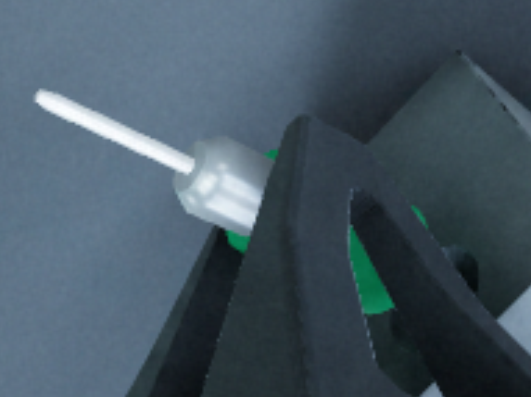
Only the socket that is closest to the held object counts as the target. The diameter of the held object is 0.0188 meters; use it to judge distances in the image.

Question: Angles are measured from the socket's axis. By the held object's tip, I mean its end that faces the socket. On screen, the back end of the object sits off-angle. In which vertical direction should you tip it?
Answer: Up
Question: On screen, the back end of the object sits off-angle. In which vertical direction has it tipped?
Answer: Down
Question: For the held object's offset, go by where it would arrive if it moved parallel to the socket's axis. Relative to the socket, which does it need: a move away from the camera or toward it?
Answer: toward
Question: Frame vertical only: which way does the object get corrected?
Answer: Toward the bottom
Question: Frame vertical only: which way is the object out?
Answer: Toward the top
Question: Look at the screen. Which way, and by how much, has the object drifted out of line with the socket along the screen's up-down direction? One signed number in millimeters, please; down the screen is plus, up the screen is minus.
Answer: -1.4 mm
